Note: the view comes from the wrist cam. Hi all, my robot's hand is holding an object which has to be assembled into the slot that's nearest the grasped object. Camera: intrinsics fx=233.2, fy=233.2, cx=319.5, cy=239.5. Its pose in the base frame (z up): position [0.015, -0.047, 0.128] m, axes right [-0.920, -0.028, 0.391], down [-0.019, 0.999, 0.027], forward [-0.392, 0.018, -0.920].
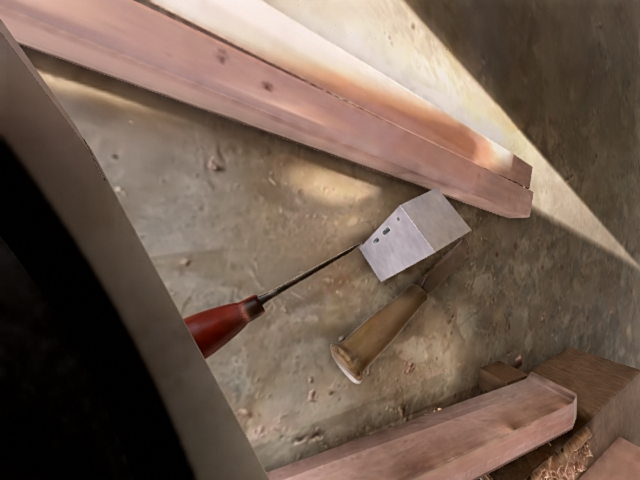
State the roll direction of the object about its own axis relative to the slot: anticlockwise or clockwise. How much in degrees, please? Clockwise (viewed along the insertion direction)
Can't tell exactly from this view: somewhere between 24 degrees clockwise and 6 degrees anticlockwise. I'd look again from closer, or from another side.

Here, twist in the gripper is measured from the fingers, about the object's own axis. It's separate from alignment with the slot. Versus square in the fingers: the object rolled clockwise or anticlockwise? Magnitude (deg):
Hard to tell from this view: probably between 6 degrees clockwise and 24 degrees anticlockwise. I'd look again from closer, or from another side.

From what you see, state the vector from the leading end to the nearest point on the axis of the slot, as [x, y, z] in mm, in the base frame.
[0.0, 0.0, -0.1]

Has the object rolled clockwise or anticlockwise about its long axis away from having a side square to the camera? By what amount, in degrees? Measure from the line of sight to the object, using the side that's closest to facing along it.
Unclear from this view: somewhere between 16 degrees clockwise and 14 degrees anticlockwise. A closer look or another angle would help.

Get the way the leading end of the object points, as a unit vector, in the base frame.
[-0.90, -0.43, 0.00]

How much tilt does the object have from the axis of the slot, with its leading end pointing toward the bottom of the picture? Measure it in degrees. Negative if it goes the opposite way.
-1

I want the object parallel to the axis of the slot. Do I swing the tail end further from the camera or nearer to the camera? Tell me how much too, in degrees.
nearer, 1 degree

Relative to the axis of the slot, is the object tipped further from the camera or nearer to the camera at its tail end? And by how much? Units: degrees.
further, 1 degree

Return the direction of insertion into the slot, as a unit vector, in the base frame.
[-0.91, -0.41, 0.00]

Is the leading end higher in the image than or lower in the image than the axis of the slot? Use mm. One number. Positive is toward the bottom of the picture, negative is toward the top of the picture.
+0.1

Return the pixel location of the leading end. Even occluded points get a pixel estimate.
(361, 243)

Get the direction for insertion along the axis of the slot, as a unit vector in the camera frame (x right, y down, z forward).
[0.85, -0.40, 0.35]

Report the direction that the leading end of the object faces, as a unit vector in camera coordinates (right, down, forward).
[0.84, -0.42, 0.34]

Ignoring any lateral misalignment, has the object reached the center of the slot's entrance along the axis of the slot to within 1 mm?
no

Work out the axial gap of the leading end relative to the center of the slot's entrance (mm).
25.8 mm

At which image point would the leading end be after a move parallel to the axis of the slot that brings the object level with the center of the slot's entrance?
(386, 231)

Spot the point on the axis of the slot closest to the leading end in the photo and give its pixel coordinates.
(361, 243)
